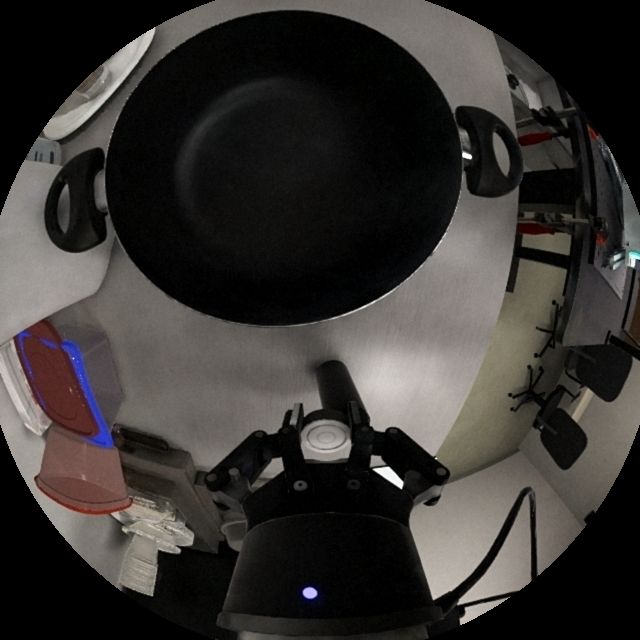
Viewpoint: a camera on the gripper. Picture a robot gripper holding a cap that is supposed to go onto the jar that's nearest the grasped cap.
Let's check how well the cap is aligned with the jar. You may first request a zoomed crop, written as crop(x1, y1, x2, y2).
crop(250, 330, 420, 500)
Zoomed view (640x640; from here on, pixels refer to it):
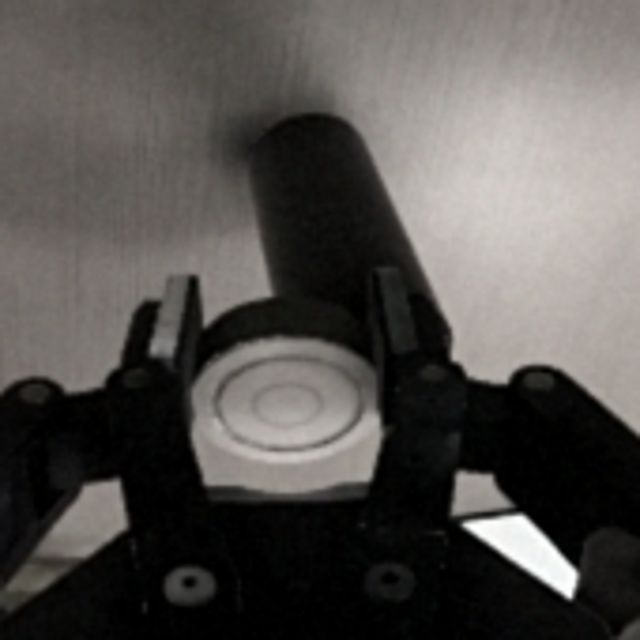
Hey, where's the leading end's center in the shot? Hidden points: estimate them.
(285, 362)
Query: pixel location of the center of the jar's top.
(373, 361)
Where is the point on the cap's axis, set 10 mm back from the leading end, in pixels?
(287, 396)
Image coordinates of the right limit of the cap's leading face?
(378, 346)
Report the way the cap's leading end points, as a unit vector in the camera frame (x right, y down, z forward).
[-0.01, -0.36, 0.93]
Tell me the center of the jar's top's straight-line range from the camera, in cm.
21.7 cm
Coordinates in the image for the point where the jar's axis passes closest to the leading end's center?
(383, 391)
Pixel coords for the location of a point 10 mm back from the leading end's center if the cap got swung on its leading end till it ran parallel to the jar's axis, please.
(293, 395)
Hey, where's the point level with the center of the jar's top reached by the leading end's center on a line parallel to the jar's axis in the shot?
(279, 332)
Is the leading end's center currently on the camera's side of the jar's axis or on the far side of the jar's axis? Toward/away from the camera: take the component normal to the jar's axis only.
camera's side
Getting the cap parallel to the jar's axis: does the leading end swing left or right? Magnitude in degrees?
7° left
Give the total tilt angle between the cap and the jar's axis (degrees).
7
